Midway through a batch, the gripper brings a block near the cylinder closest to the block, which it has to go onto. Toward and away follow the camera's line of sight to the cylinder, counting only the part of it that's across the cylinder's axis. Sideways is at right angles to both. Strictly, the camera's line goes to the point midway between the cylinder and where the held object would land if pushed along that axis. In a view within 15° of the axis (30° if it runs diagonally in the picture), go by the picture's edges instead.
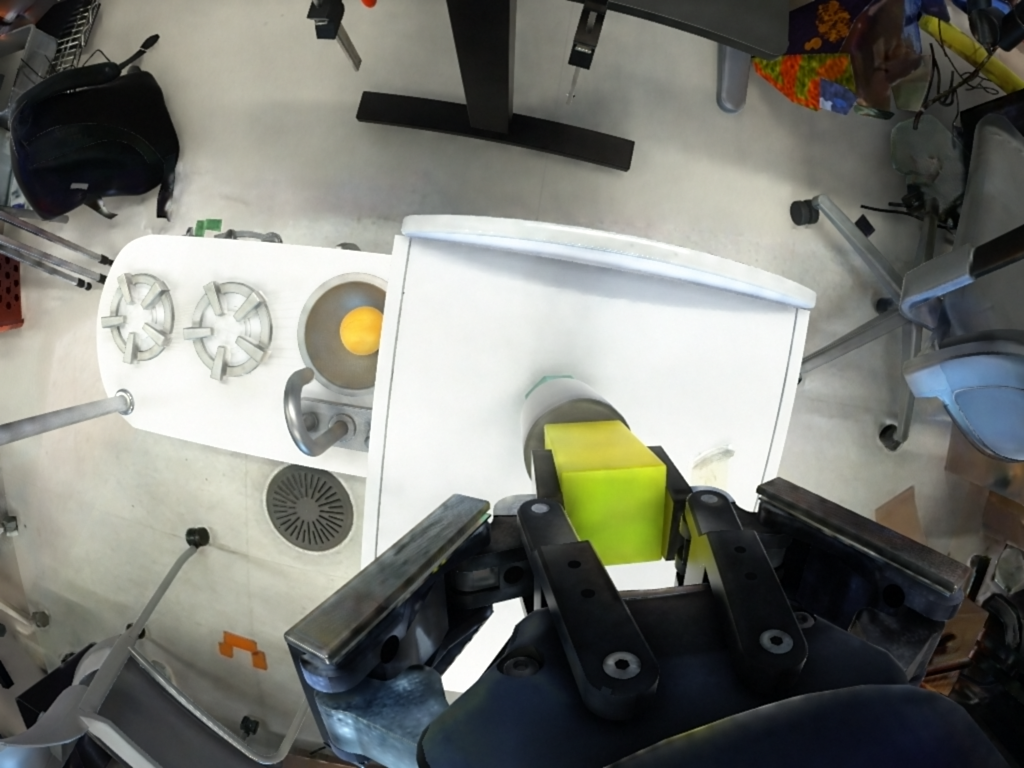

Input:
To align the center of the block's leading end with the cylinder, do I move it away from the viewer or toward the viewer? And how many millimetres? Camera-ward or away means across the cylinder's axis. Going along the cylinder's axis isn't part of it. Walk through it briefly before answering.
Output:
Leading end at [583, 459], cylinder at [580, 454]
Gap along the axis ≈ 0.3 mm
Pushed straight on, it lands at [583, 459]
Its miss has a component of 4.8 px away from the viewer
Scale that way ≈ 2.45 px/mm
Offset = 4.8 / 2.45 = 2.0 mm
Final answer: toward, 2.0 mm
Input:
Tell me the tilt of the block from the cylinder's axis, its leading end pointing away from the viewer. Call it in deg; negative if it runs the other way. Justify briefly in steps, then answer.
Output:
Leading end at [583, 459]
50 mm back along its center line: [607, 506]
If it were straight, that would be at [607, 507]
The difference has a component of 0.7 px toward the viewer
At about 3.05 px/mm, that's 0.7 / 3.05 = 0.2 mm
Its tail end leans asin(0.2 / 50) = 0° that way
Final answer: 0
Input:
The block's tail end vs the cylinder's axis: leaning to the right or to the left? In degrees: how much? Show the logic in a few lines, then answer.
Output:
Leading end at [583, 459]
50 mm back along its center line: [607, 506]
If it were straight, that would be at [607, 507]
The difference has a component of 1.1 px to the right
At about 3.39 px/mm, that's 1.1 / 3.39 = 0.3 mm
Its tail end leans asin(0.3 / 50) = 0° that way
Final answer: 0°
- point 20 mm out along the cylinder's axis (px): [588, 470]
